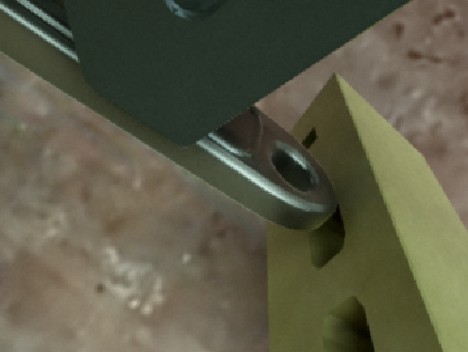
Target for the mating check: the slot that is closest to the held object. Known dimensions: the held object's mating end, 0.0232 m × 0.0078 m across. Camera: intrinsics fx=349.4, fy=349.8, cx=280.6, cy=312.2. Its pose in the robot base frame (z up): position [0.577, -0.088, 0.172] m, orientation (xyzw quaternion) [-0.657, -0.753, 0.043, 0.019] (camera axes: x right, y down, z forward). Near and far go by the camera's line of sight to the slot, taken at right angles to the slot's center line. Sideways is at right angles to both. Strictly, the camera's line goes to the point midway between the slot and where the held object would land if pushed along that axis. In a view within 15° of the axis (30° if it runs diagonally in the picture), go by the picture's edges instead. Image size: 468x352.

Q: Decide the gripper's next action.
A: Swing the held object's back end 4° to the near side, pivoting on its leading end. Twist it 5° counterclockwise, as seen from its back end. Move the held object 3 mm toward the bottom of the picture and 5 mm to the far side. Then slide it straight in.
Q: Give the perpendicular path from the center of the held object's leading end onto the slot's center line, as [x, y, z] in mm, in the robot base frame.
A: [-0.2, -3.0, -4.6]
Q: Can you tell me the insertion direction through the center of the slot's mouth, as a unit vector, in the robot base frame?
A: [0.19, 0.82, -0.55]
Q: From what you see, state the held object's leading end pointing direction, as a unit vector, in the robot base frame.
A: [0.25, 0.83, -0.49]
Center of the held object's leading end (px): [330, 210]
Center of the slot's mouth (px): [322, 221]
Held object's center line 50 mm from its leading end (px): [77, 29]
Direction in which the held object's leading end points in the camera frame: [0.80, 0.40, 0.44]
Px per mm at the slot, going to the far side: 2.1
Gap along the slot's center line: 2 mm
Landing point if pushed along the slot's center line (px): [338, 216]
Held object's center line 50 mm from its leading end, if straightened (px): [68, 32]
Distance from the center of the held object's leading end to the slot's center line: 6 mm
